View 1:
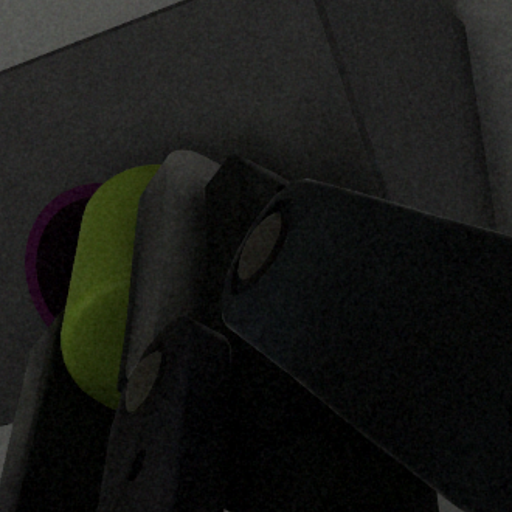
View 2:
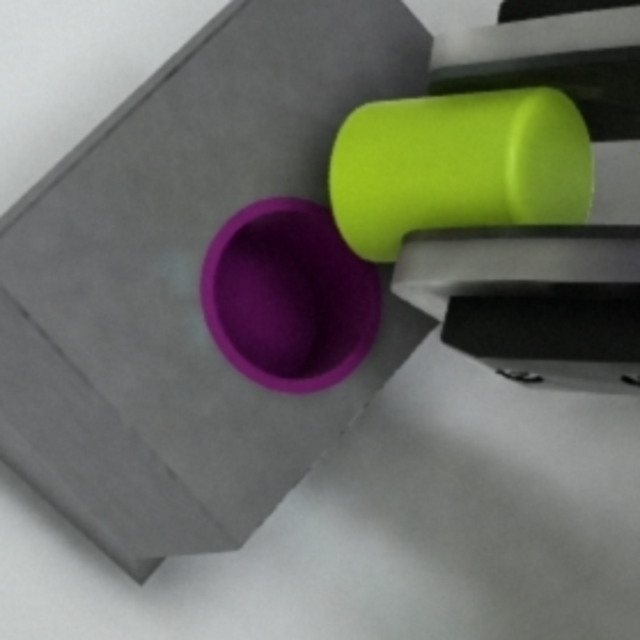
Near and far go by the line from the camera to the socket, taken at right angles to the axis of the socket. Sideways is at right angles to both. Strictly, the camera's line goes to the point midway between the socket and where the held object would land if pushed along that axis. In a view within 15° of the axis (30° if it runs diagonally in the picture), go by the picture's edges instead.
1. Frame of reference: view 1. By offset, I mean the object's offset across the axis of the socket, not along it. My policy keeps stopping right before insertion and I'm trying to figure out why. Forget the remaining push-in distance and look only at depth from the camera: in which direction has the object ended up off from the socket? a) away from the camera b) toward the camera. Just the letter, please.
b
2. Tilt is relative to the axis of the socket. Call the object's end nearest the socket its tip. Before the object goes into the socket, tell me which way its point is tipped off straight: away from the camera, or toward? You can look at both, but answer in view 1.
Away
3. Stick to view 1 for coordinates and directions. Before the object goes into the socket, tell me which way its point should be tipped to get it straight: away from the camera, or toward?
Toward
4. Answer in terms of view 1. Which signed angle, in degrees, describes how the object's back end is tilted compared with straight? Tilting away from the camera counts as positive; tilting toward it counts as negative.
-9°
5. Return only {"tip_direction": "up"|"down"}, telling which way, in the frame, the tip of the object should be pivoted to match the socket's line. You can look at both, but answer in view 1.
{"tip_direction": "down"}
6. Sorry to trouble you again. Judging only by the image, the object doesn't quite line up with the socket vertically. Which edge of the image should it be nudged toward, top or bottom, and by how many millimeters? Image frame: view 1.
Bottom, 1 mm
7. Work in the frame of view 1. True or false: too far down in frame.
False
